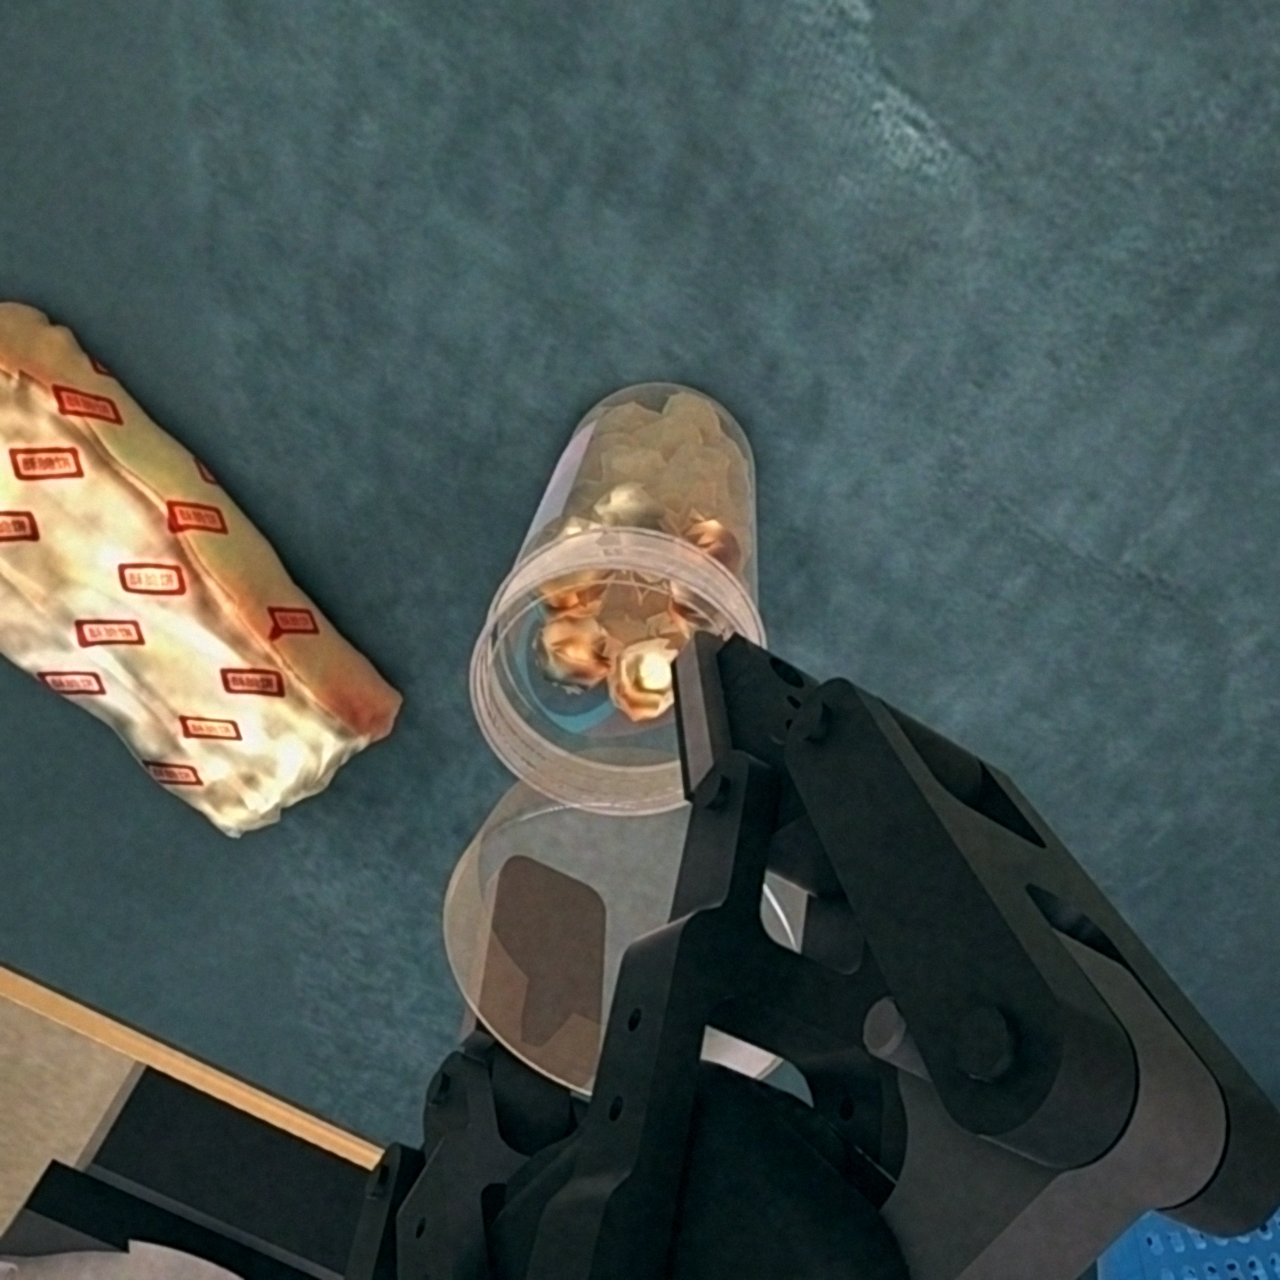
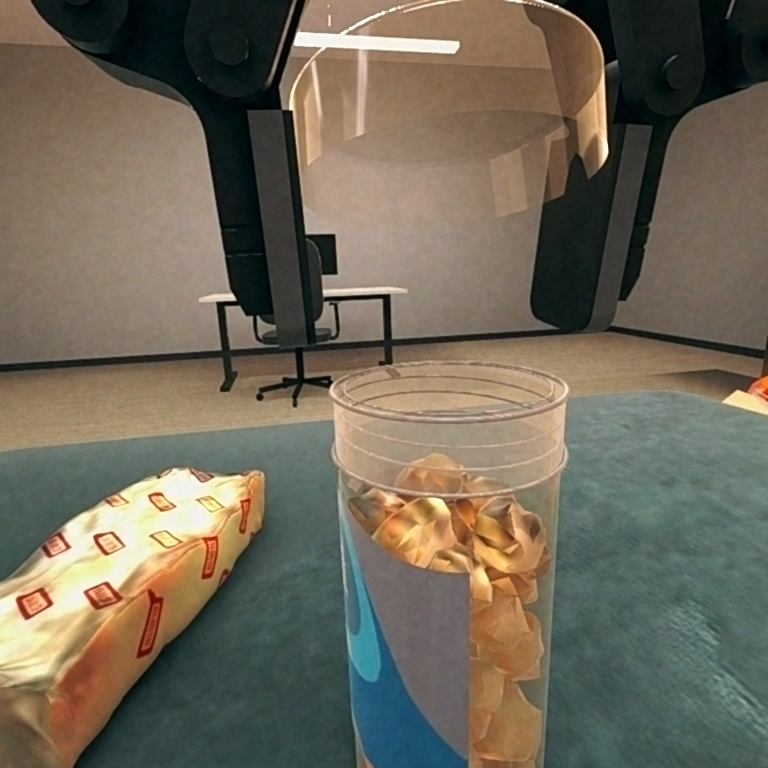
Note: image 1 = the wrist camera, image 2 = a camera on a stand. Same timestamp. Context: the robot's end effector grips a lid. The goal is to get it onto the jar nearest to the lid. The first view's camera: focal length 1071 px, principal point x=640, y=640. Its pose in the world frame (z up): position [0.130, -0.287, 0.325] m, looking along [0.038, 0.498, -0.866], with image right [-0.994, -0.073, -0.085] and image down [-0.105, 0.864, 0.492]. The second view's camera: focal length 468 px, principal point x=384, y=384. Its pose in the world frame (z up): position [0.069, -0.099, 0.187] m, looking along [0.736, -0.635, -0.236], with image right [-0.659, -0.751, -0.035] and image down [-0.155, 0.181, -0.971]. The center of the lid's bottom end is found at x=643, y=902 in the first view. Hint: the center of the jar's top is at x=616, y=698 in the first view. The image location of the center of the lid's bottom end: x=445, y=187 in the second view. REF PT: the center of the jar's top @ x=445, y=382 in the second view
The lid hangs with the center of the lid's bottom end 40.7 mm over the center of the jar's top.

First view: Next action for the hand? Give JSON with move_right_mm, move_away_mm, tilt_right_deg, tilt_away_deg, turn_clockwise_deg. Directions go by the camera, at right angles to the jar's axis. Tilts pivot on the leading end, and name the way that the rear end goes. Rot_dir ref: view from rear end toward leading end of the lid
{"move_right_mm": -9.7, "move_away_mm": -9.7, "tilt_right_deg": 9, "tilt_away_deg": 5, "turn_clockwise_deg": 0}

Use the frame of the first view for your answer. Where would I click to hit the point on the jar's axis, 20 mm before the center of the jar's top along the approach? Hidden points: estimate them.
x=603, y=763

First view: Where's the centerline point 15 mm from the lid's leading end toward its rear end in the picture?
x=619, y=966

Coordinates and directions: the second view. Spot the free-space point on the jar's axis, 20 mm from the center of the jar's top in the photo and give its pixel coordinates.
x=445, y=296

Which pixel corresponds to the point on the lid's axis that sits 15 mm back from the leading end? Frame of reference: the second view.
x=439, y=104

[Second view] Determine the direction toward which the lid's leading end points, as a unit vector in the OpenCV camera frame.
[0.07, 1.00, 0.06]

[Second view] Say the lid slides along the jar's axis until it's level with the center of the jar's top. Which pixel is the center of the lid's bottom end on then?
x=445, y=398

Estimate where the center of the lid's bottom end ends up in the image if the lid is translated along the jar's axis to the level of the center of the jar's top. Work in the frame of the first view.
x=661, y=749

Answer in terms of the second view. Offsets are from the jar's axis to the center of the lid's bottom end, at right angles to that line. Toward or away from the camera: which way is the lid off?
Toward the camera

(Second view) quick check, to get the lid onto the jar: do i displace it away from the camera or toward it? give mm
away from the camera, 13.7 mm
